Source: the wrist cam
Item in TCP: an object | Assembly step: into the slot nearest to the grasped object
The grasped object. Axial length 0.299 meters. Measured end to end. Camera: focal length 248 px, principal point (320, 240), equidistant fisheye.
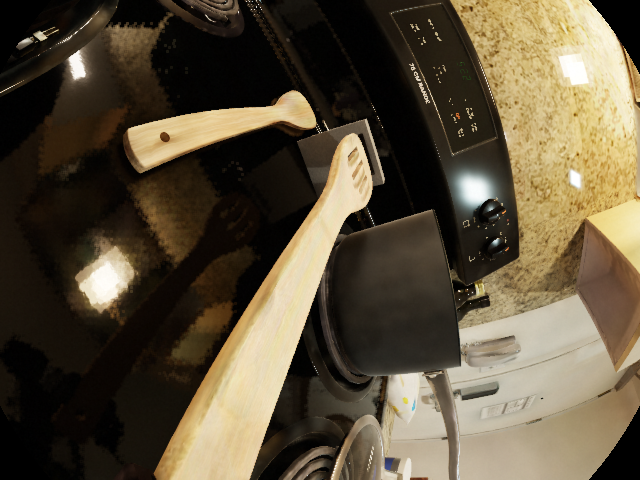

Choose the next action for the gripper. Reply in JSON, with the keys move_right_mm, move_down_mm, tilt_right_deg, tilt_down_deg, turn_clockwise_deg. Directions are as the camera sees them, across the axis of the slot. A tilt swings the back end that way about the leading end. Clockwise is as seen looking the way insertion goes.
{"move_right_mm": -1.0, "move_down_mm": 2.4, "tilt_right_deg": 0, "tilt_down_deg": -4, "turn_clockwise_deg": 0}
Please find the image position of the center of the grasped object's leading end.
(363, 156)
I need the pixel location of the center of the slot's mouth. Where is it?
(364, 155)
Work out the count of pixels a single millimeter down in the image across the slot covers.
0.9
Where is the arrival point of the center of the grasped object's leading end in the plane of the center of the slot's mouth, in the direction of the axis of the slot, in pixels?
(365, 153)
